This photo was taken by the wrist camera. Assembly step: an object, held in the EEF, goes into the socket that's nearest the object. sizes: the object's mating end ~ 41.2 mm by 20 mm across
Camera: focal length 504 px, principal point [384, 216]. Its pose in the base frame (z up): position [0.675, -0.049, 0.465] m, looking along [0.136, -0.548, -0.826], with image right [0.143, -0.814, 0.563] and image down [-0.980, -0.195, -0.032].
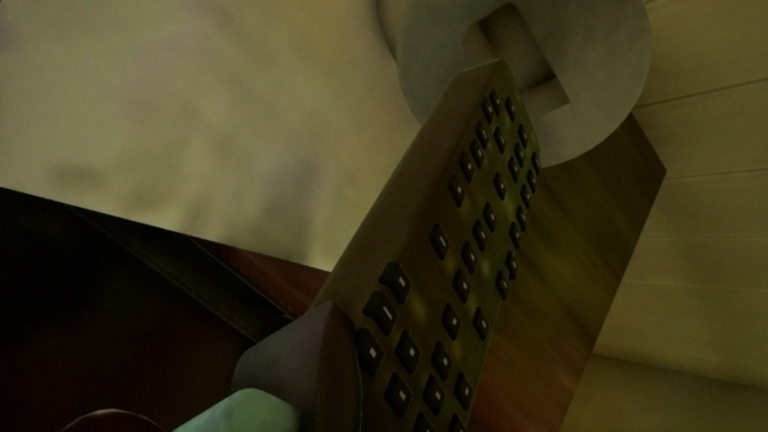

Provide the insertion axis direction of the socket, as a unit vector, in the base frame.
[0.75, -0.51, -0.42]
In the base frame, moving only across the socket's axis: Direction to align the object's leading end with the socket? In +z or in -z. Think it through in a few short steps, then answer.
Move right ≈ 0.8 mm, along [-0.11, -0.73, 0.68]
Move away from the camera ≈ -5.5 mm, along [-0.65, -0.46, -0.60]
z: 0.8 × 0.68 + -5.5 × -0.6 = 3.8 mm
Answer: +z
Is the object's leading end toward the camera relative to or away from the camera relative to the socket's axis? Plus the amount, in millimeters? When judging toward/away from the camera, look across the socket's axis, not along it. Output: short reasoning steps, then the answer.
Leading end at [501, 110], socket at [513, 68]
Gap along the axis ≈ 23.3 mm
Pushed straight in, it lands at [508, 81]
Its miss has a component of 13.9 px away from the camera
Scale that way ≈ 2.53 px/mm
Offset = 13.9 / 2.53 = 5.5 mm
Answer: away, 5.5 mm
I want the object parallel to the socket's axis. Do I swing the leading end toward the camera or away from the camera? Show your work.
If it were straight, the object would be seen about 28° from end-on
It's seen about 31° from end-on
Its back end leans 31 - 28 = 3° away from the camera, so its leading end points toward the camera
Answer: away
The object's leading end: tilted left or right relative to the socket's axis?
right
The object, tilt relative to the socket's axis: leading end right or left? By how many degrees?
right, 5°
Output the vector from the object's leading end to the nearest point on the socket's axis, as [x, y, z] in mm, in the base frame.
[3.5, 1.9, 3.9]
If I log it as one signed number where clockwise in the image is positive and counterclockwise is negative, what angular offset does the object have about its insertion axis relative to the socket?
9°
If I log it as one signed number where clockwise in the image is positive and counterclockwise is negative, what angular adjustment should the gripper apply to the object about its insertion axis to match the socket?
-9°
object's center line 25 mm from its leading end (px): [484, 150]
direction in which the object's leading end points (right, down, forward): [0.37, -0.63, 0.68]
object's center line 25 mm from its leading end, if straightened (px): [491, 148]
